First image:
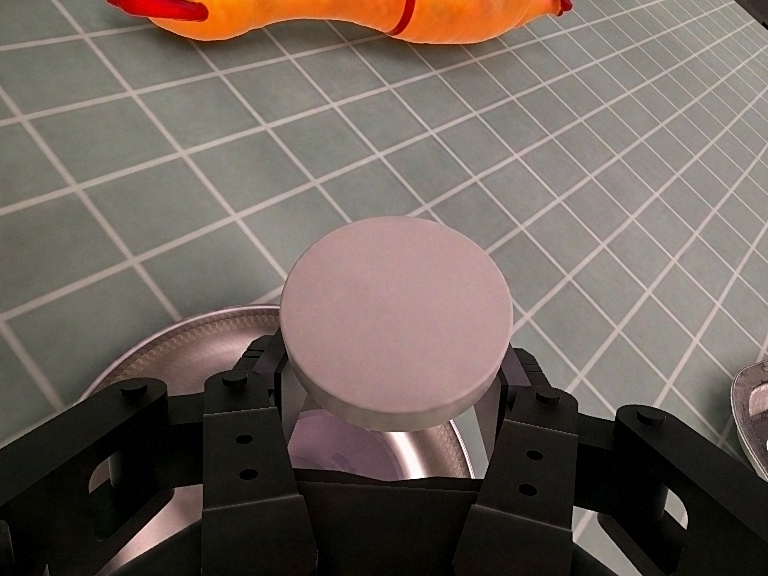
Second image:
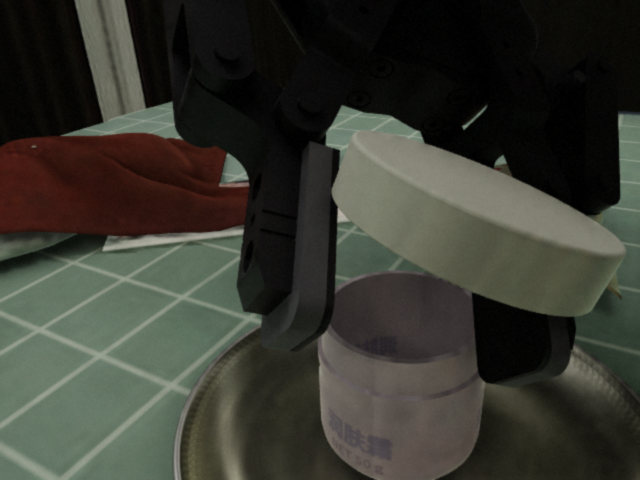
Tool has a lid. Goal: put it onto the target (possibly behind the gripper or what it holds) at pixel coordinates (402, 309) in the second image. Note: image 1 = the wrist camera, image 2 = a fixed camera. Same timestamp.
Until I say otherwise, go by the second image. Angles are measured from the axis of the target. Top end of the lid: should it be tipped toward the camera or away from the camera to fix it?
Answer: toward
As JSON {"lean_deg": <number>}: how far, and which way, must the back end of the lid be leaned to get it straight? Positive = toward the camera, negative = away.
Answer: {"lean_deg": 9}
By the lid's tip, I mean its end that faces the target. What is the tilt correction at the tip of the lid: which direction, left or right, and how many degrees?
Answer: Right, 21°
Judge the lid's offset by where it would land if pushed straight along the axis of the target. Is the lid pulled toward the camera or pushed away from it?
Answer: pulled
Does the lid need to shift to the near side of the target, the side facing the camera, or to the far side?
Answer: far
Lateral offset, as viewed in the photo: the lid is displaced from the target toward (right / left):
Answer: Right
